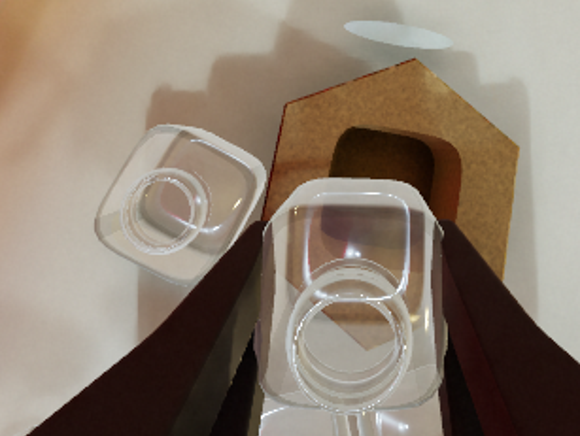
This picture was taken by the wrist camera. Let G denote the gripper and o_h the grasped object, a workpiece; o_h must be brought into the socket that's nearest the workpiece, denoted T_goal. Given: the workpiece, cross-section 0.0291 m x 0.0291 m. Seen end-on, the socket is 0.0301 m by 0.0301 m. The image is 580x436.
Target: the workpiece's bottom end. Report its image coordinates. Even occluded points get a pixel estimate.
(356, 247)
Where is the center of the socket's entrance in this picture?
(392, 197)
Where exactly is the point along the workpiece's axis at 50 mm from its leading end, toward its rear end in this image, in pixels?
(350, 326)
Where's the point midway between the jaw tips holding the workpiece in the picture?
(353, 249)
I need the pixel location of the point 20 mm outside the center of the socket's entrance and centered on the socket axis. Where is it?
(407, 206)
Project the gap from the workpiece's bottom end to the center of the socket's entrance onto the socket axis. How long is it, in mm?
Can't tell exactly from nearly end-on: about 0 to 12 mm. A look from the side would settle it.
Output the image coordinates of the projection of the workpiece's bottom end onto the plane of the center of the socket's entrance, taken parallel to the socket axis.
(354, 243)
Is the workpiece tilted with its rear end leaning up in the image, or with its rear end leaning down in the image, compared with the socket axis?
Down
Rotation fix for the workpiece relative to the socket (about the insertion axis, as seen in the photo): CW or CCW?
CW
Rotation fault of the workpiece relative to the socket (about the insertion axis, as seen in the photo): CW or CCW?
CCW
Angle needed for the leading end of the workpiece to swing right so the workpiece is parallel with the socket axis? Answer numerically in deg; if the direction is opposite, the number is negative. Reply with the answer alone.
-6
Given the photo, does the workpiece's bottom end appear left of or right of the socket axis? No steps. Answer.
Left
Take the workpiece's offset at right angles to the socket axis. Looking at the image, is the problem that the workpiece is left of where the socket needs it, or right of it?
It's left of it.
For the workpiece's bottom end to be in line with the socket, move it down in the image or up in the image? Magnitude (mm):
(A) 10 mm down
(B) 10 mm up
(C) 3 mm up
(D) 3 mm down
B
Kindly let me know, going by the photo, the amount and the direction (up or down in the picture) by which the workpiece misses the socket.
Down, 10 mm
